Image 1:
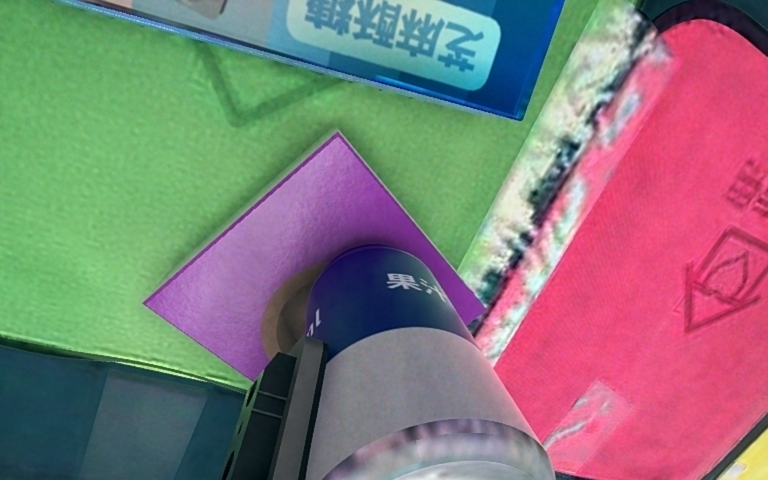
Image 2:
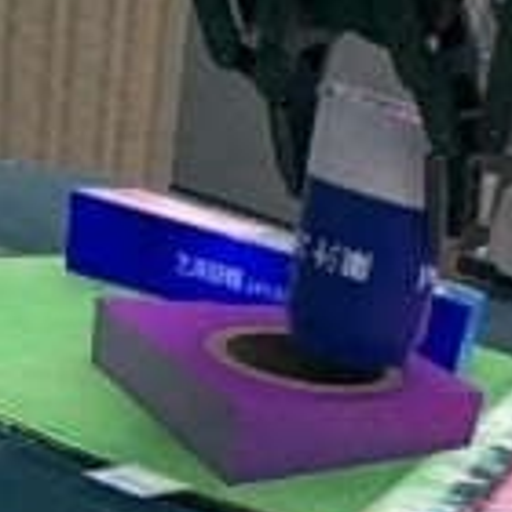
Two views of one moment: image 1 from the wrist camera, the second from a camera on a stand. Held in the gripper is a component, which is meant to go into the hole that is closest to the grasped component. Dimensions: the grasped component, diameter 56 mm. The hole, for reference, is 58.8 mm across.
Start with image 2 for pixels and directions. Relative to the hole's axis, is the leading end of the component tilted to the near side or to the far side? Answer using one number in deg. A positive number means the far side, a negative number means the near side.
0

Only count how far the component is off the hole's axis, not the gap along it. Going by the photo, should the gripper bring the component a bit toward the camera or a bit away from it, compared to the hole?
A bit toward the camera, 18.3 mm.

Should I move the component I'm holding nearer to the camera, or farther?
I should move it nearer.

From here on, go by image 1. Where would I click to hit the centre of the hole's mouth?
[341, 330]

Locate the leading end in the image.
[371, 294]

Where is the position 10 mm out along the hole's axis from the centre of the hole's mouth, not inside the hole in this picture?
[342, 344]

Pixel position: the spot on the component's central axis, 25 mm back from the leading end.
[380, 327]

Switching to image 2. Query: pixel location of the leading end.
[351, 347]

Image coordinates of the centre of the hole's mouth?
[309, 357]

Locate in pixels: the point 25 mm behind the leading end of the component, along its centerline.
[362, 291]

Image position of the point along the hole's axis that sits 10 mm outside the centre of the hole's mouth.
[313, 334]

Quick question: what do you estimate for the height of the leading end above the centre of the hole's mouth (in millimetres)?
2.3

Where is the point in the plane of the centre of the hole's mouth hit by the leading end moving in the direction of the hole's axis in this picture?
[350, 352]

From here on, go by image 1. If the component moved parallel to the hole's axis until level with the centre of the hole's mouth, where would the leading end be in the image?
[370, 292]

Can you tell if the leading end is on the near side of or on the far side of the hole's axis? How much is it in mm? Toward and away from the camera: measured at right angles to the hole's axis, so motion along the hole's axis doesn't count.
17.4 mm to the near side

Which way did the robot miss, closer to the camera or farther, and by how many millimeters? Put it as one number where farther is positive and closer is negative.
-17.4 mm

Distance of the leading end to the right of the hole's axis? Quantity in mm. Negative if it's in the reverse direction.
15.9
